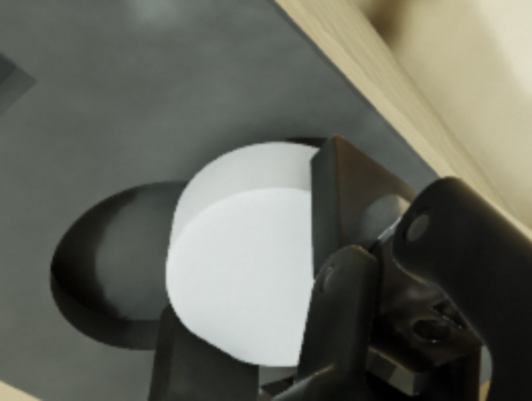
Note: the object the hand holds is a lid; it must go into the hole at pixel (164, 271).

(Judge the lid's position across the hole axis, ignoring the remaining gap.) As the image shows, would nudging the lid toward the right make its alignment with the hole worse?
Yes

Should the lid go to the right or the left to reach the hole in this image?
The left

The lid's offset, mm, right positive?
25.6 mm

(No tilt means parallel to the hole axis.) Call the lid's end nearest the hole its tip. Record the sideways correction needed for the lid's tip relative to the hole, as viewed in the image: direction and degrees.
Left, 14°

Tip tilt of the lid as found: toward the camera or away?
As found, the tip is tilted 8° away from the camera.

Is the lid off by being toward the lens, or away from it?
Toward the lens, 7.0 mm.

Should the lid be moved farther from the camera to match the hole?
Yes

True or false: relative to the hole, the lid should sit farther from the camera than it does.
True
